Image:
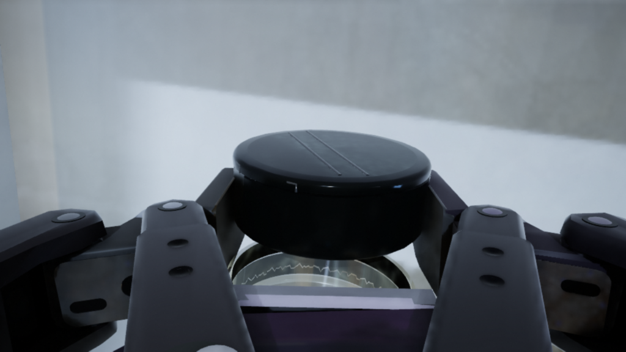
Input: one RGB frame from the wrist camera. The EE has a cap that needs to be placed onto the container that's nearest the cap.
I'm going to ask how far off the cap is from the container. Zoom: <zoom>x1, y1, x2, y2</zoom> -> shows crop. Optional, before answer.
<zoom>140, 12, 480, 352</zoom>
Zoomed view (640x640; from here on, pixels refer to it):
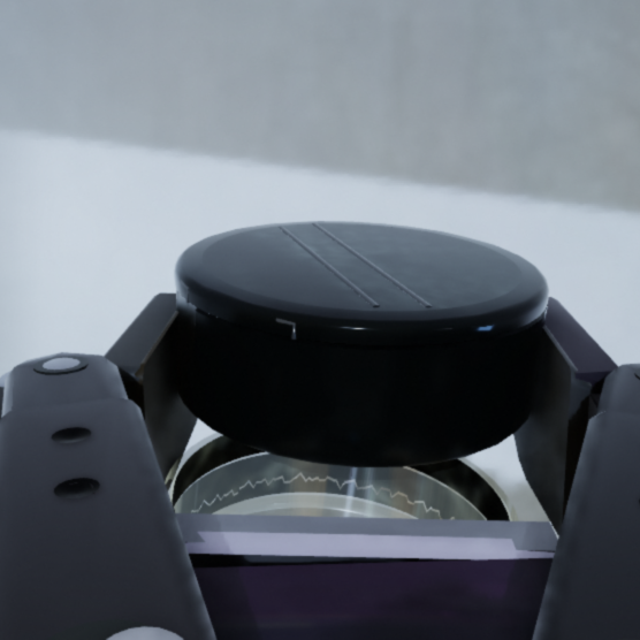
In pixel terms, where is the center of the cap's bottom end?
[353, 380]
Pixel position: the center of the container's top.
[342, 496]
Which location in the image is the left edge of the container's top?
[167, 470]
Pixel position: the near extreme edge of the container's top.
[327, 616]
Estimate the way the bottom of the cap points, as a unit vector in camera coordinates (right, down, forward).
[-0.04, 0.95, 0.32]
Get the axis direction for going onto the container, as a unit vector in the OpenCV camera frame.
[-0.11, 0.94, 0.32]
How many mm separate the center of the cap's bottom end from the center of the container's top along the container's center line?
9 mm
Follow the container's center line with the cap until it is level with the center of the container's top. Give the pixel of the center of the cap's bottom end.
[346, 431]
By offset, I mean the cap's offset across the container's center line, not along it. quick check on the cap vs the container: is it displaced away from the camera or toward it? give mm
away from the camera, 20 mm
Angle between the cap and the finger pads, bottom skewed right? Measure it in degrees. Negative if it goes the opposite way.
-2
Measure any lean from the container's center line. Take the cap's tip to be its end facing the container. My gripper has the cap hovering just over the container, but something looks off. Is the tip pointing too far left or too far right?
Too far right.
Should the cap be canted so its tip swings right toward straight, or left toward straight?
Left
